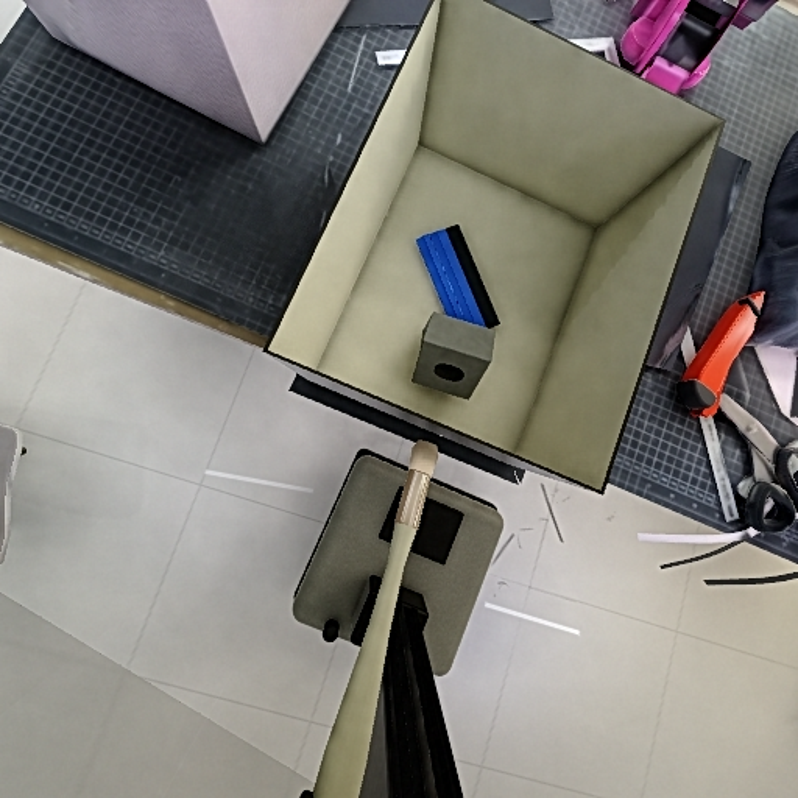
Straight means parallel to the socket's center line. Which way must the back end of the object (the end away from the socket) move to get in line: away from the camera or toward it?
Away from the camera
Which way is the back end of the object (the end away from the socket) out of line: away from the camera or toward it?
Toward it
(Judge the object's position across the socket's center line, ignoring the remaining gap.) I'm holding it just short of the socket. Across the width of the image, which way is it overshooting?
To the left.
